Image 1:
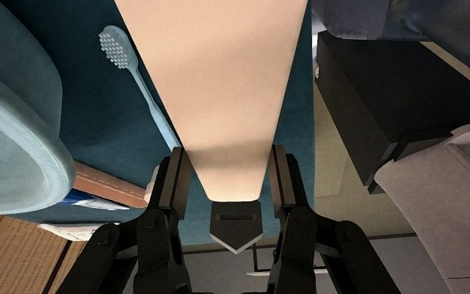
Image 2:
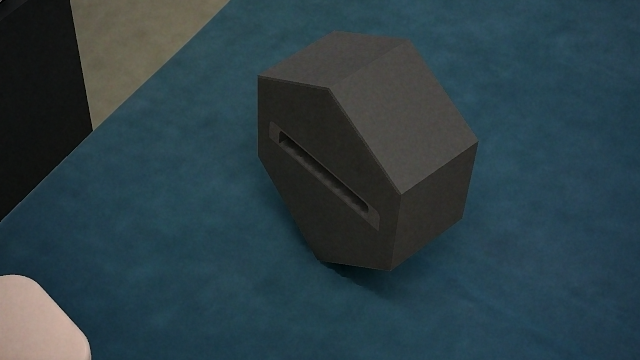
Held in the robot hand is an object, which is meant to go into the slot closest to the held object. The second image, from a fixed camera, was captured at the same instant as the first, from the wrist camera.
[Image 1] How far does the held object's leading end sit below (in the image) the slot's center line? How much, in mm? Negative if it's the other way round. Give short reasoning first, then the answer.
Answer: Leading end at (234, 198), slot at (236, 217)
Gap along the axis ≈ 120.2 mm
Pushed straight in, it lands at (236, 228)
Its miss has a component of 11.1 px down in the image
Scale that way ≈ 0.66 px/mm
Offset = 11.1 / 0.66 = 16.8 mm
Answer: +16.8
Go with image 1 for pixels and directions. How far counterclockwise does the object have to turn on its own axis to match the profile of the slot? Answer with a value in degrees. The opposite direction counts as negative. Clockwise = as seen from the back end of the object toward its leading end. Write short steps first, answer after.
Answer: Across its leading end, its midline runs from (215, 199) to (252, 198)
Matched to the slot, that would run from (215, 198) to (252, 198)
So it's rolled about 1° counterclockwise
Answer: -1
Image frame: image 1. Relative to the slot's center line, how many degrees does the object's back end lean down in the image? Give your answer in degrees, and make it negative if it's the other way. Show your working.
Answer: Leading end at (234, 198)
50 mm back along its center line: (231, 179)
If it were straight, that would be at (232, 175)
The difference has a component of 3.6 px down in the image
At about 1.1 px/mm, that's 3.6 / 1.1 = 3.3 mm
Its back end leans asin(3.3 / 50) = 4° that way, so its leading end points up in the image
Answer: +4
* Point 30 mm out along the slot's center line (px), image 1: (235, 210)
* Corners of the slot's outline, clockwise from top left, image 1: (219, 214), (252, 214), (252, 219), (219, 220)
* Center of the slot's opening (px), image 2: (322, 173)
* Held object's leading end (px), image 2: (62, 312)
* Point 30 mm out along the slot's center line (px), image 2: (265, 211)
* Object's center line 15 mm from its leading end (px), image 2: (23, 334)
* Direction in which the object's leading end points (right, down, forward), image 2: [0.73, -0.44, 0.51]
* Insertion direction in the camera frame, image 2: [0.74, -0.49, 0.46]
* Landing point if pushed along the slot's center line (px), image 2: (323, 144)
